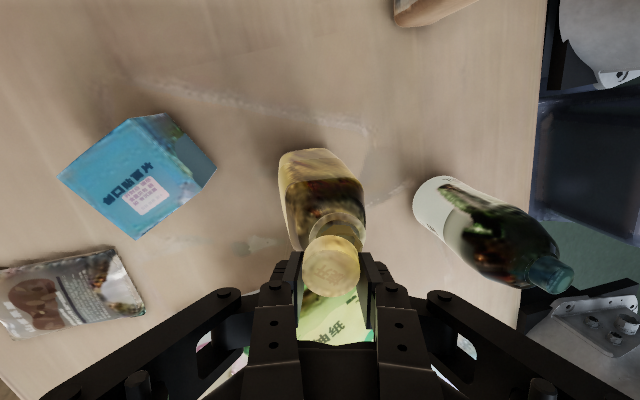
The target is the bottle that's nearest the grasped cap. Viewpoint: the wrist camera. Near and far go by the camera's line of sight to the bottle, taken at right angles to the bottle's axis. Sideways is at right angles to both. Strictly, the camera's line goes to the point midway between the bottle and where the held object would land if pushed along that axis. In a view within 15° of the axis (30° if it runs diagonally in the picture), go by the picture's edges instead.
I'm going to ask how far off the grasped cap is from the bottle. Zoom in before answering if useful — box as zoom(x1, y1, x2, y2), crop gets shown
zoom(270, 190, 400, 320)
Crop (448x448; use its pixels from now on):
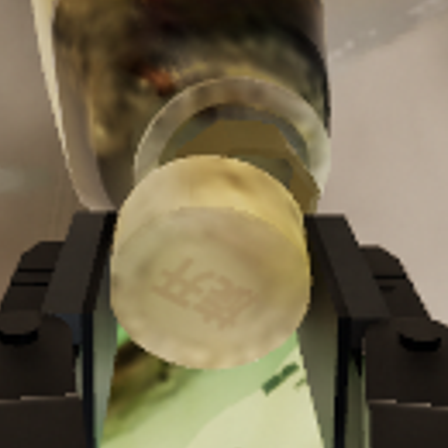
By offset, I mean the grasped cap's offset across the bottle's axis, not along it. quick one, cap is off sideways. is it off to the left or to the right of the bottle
to the left
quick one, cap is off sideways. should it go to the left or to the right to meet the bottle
to the right
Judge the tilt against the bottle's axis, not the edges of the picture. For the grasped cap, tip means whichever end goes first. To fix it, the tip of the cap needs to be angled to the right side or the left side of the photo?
It needs to be angled to the left side.
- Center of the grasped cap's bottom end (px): (209, 235)
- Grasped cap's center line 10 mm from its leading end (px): (212, 272)
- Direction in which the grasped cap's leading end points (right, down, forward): [-0.01, -0.36, 0.93]
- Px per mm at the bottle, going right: 6.1
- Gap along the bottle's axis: 0.006 m
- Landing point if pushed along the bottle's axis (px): (202, 216)
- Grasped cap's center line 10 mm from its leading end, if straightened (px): (222, 271)
